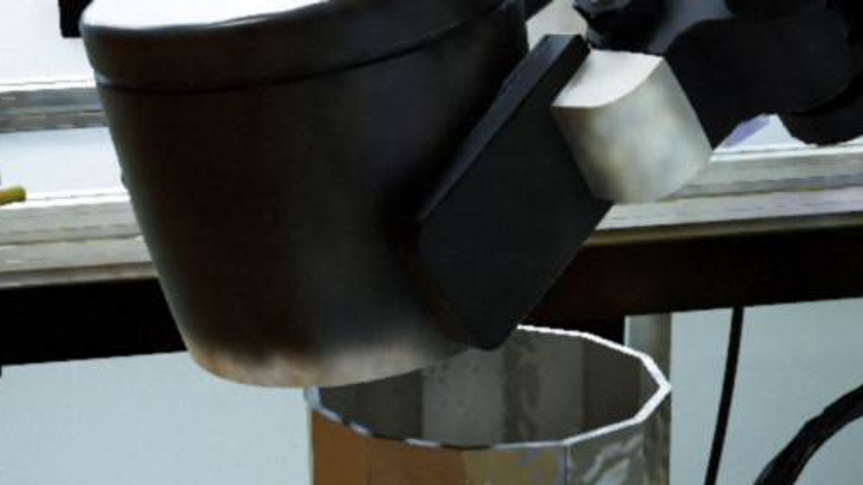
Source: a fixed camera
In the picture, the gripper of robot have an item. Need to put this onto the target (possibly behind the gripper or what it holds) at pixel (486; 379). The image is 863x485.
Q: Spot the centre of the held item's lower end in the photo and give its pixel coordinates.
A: x=365, y=312

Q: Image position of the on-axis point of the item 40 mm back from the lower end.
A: x=308, y=40

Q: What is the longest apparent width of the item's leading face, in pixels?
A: 361 px

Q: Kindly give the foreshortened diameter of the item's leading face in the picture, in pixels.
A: 135 px

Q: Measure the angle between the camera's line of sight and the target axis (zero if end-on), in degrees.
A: 70 deg

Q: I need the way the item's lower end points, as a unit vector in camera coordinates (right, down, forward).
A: [0.19, 0.91, 0.37]

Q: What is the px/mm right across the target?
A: 7.3

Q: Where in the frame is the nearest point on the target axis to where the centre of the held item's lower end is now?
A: x=486, y=333

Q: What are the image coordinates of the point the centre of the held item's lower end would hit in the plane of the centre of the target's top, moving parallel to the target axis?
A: x=366, y=357

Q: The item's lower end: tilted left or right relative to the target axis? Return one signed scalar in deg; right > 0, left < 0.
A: 10

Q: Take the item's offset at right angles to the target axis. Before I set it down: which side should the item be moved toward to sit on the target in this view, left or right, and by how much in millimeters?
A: Right, 16.7 millimeters

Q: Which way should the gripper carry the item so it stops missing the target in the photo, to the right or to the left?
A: It should carry it to the right.

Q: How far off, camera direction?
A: 9.6 mm too far from the camera.

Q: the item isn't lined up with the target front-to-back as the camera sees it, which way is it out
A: back, away from the camera

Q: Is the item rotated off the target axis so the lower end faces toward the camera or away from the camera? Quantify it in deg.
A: away, 4 deg

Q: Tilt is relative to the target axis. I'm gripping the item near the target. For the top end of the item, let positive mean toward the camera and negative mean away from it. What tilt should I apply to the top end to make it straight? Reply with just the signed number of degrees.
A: -4

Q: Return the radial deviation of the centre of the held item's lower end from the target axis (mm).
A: 19.3 mm
